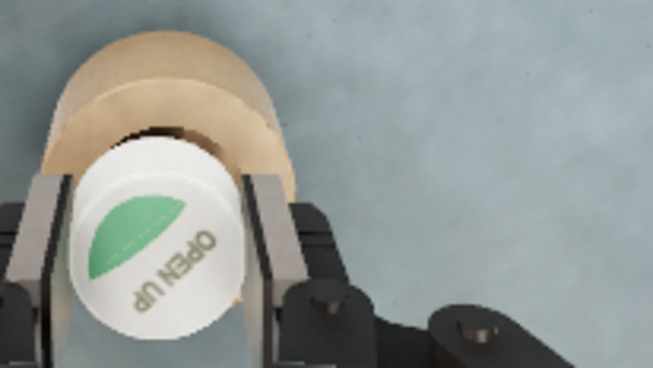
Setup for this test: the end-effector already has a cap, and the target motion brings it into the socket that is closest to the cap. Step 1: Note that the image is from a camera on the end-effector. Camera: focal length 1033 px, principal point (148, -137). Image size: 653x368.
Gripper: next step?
Shift the cap 1.9 mm right and 6.1 mm away from the camera. Then push it straight in.
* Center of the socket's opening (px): (166, 204)
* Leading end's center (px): (156, 218)
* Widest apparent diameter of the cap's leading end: 172 px
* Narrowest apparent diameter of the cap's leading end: 160 px
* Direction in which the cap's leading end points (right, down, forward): [-0.01, -0.14, 0.99]
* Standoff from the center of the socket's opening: 17.9 mm
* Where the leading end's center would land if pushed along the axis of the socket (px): (156, 175)
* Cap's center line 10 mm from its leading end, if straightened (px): (157, 246)
